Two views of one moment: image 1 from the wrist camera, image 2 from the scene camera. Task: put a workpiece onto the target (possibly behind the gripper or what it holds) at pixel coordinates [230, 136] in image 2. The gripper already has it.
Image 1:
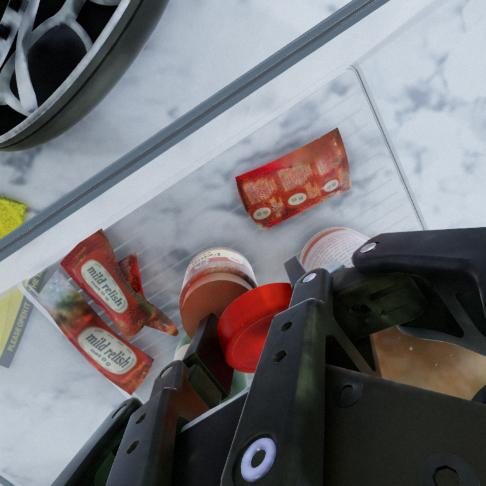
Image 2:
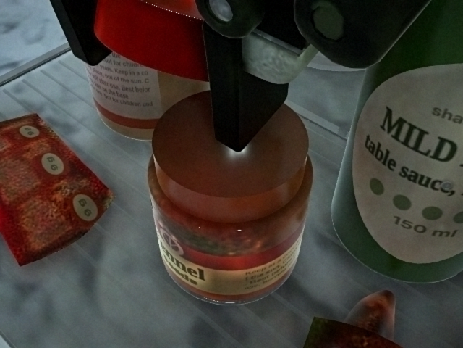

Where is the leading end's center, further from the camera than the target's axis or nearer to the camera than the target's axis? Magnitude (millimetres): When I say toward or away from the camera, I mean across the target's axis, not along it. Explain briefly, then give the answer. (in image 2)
Image 2: leading end at [184, 47], target at [230, 136]
Image 1: leading end at [264, 319], target at [221, 316]
Let g be the gap along the axis, d the offset away from image 2's camera, and s the offset to the right in image 2
s ≈ -10.7 mm
In image 2 it looks 22.5 mm out along the axis: 0.72 g + 0.69 d + 0.04 s = 22.5
In image 1 it looks 19.6 mm across the axis (right is positive): 0.97 d - 0.25 s = 19.6
Solving: g = 15.1 mm, d = 17.4 mm
Answer: further, 17.4 mm

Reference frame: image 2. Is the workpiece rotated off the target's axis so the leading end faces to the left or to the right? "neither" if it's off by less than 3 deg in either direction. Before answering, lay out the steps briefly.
Leading end at [184, 47]
10 mm back along its center line: [192, 7]
If it were straight, that would be at [181, 11]
The difference has a component of 11.1 px to the right
At about 4.17 px/mm, that's 11.1 / 4.17 = 2.7 mm
Its back end leans asin(2.7 / 10) = 16° that way, so its leading end points to the left
Answer: left

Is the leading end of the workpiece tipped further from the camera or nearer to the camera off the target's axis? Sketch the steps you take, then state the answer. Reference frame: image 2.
If it were straight, the workpiece would be seen about 57° from end-on
It's seen about 74° from end-on
Its back end leans 74 - 57 = 17° further from the camera, so its leading end points nearer to the camera
Answer: nearer
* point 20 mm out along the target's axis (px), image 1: [222, 340]
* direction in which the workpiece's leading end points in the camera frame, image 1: [-0.30, -0.56, 0.77]
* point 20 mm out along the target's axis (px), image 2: [230, 71]
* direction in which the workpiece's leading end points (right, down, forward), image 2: [-0.25, 0.84, 0.49]
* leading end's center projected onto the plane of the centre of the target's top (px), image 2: [187, 94]
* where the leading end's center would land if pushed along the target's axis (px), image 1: [259, 303]

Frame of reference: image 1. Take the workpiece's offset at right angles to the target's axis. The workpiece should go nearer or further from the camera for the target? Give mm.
Further, 3.3 mm.
